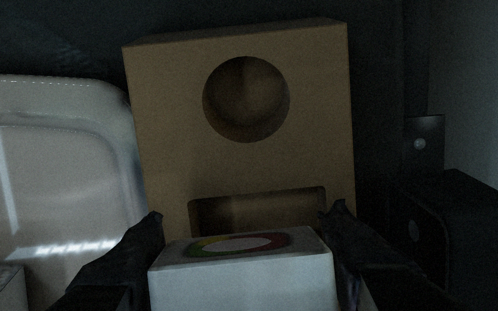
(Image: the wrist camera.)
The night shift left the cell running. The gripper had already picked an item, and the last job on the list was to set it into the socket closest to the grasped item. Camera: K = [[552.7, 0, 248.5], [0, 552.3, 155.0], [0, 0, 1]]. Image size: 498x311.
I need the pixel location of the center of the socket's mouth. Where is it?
[259, 230]

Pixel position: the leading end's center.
[243, 272]

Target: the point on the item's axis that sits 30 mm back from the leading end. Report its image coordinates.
[242, 305]

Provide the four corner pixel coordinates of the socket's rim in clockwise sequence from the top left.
[186, 199], [325, 185], [330, 260], [197, 274]

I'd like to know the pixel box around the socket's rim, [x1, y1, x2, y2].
[186, 185, 330, 274]

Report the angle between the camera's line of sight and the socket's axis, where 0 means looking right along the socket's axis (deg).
24°

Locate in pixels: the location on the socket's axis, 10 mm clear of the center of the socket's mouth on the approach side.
[261, 245]

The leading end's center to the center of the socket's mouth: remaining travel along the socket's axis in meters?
0.0206 m

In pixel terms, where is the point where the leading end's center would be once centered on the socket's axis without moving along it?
[263, 263]

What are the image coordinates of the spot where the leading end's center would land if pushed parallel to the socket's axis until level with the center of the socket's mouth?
[242, 238]

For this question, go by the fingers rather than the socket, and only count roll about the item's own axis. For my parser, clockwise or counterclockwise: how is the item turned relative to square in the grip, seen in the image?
counterclockwise

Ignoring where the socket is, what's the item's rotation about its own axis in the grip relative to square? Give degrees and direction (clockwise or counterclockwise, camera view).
3° counterclockwise

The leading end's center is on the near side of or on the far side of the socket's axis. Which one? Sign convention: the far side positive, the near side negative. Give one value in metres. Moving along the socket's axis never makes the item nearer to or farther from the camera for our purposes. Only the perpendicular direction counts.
0.0021

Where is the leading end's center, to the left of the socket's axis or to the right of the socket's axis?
left

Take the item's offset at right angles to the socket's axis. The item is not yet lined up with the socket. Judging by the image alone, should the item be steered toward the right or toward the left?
Toward the right

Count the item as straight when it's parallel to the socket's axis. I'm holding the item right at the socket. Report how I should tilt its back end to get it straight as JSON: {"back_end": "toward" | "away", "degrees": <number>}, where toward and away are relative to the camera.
{"back_end": "away", "degrees": 15}

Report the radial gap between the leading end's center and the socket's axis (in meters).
0.0056 m
